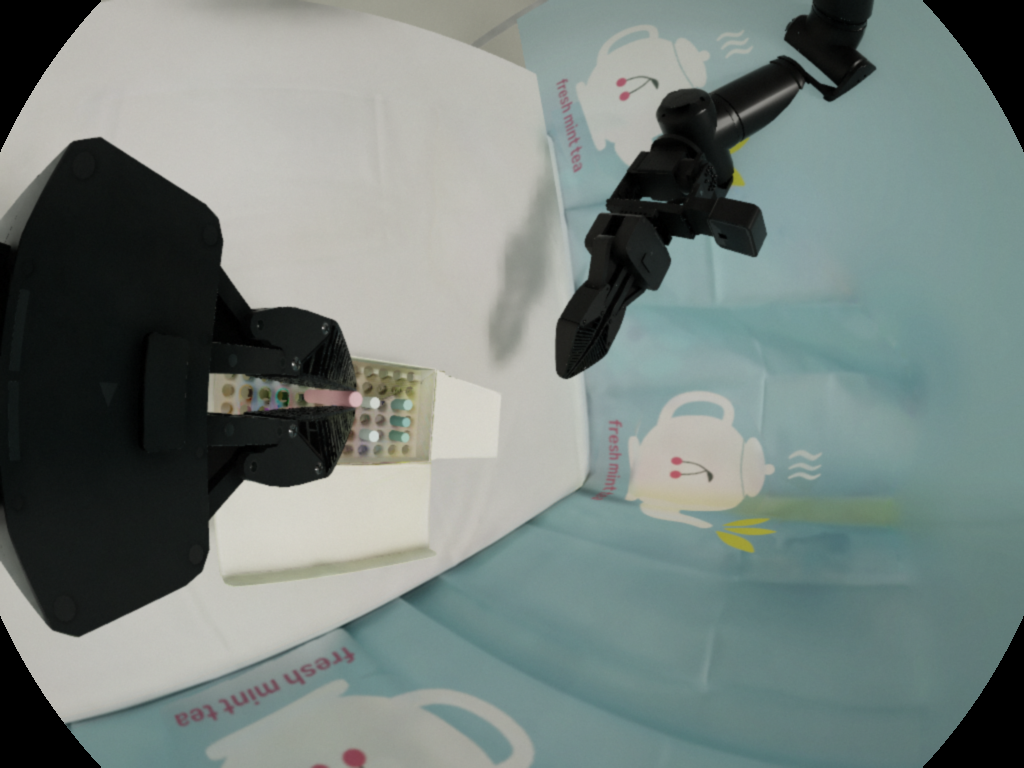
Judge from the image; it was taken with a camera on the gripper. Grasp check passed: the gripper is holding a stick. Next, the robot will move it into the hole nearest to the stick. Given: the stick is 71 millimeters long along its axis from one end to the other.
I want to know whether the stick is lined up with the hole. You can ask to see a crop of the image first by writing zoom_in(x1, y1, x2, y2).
zoom_in(250, 330, 350, 430)
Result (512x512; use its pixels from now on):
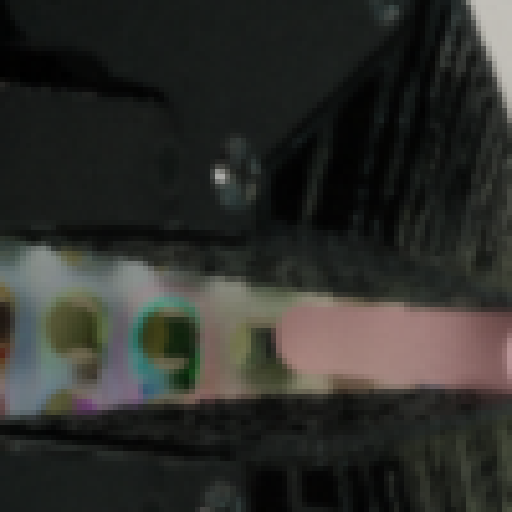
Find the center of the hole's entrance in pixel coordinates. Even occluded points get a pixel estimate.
x=259, y=346
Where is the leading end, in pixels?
x=305, y=338
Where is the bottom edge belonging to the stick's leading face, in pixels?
x=302, y=372
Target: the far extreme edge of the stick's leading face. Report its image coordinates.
x=335, y=341
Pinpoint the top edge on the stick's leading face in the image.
x=308, y=304
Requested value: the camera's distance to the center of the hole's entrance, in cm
29.1 cm
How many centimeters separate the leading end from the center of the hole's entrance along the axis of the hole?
Hard to tell at this size: probably 2.60 to 5.60 cm. A closer look would help.
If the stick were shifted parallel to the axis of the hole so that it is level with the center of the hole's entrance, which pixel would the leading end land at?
x=244, y=332
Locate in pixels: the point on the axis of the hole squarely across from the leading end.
x=322, y=354
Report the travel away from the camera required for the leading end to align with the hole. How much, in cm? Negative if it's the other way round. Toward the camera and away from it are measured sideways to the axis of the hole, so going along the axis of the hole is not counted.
0.25
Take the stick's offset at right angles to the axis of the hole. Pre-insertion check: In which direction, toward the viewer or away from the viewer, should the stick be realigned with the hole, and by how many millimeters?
Away from the viewer, 2.5 mm
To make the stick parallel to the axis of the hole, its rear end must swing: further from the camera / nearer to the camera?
Nearer
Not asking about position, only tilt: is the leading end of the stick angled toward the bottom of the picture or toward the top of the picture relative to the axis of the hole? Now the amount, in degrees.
0°
